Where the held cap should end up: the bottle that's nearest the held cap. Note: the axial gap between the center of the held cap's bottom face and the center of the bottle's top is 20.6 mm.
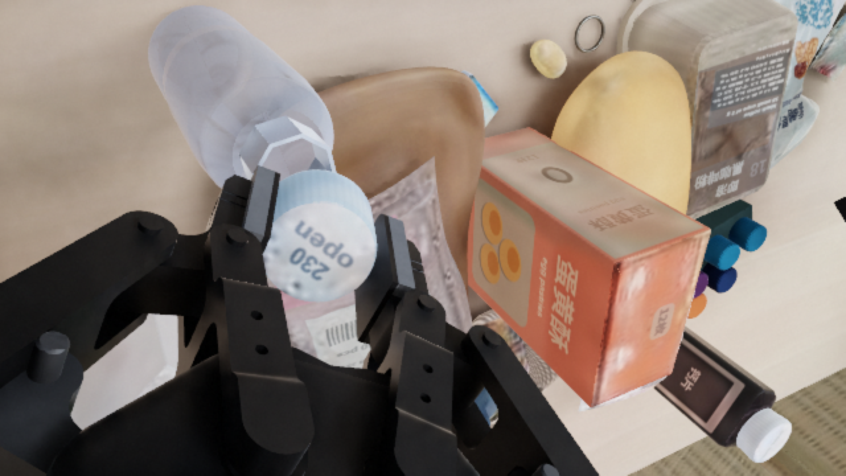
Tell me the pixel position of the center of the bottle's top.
(296, 175)
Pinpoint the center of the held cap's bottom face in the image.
(316, 220)
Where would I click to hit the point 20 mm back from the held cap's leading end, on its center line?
(319, 250)
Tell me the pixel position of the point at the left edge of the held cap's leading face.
(260, 225)
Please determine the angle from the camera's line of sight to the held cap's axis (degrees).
25 deg
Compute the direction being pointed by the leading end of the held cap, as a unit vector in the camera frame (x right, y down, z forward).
[-0.17, -0.44, 0.88]
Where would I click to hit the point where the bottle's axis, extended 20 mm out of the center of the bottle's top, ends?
(316, 200)
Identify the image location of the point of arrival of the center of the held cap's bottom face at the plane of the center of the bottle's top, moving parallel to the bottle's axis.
(296, 193)
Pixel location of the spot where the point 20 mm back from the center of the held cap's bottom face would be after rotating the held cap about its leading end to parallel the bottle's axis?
(339, 250)
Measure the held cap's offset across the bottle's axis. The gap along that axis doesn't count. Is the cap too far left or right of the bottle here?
left
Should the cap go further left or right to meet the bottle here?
right
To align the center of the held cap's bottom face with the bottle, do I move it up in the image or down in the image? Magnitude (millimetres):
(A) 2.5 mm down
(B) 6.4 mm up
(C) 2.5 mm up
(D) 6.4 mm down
B
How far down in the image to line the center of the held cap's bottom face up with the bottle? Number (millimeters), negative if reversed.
-6.4
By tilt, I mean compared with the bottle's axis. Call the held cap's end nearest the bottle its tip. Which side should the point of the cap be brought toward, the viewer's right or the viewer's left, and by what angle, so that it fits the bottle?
The viewer's left, 17°
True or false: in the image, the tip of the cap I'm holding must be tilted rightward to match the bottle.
False
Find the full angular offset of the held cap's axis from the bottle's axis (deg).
17 deg
